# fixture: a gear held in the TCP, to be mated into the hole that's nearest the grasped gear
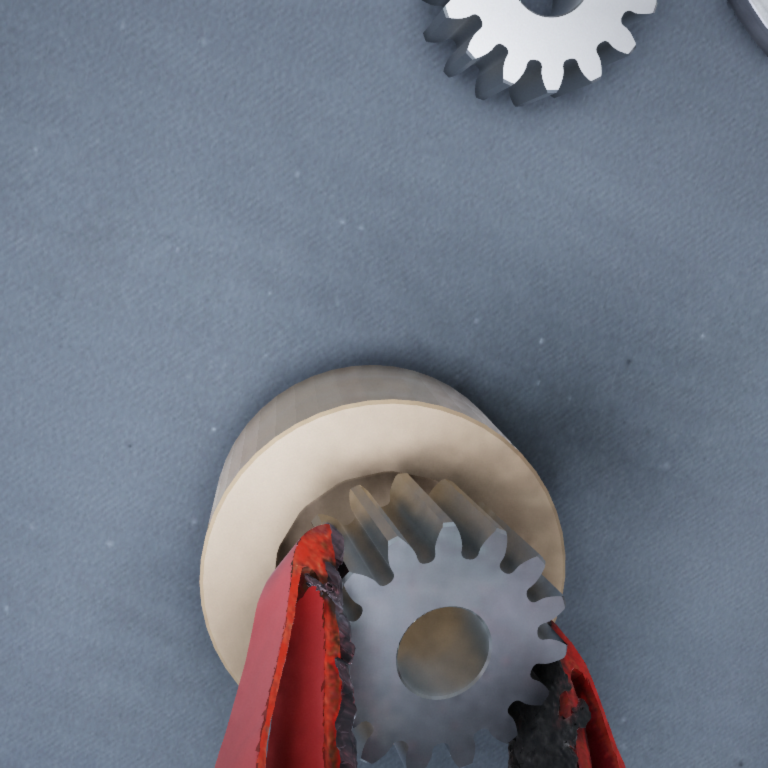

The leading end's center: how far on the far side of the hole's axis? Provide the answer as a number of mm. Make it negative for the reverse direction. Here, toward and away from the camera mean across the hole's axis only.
-3
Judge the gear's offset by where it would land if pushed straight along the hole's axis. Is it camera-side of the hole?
Yes.
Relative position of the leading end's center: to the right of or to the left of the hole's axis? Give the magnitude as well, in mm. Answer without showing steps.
Right, 2 mm
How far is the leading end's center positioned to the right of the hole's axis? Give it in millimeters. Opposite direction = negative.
+2
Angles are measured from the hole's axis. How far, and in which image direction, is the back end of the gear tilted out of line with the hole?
8° to the right
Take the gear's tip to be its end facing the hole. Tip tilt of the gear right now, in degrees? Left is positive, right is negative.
+8°
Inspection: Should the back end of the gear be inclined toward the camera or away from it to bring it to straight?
The back end should be inclined 3° toward the camera.
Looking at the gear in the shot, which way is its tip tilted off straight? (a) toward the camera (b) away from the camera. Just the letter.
a
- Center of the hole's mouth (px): (386, 580)
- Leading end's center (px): (399, 584)
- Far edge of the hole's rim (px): (415, 679)
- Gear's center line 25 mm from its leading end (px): (443, 652)
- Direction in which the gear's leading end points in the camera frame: [-0.26, -0.21, 0.94]
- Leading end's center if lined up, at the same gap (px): (392, 602)
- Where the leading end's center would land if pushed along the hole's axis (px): (392, 563)
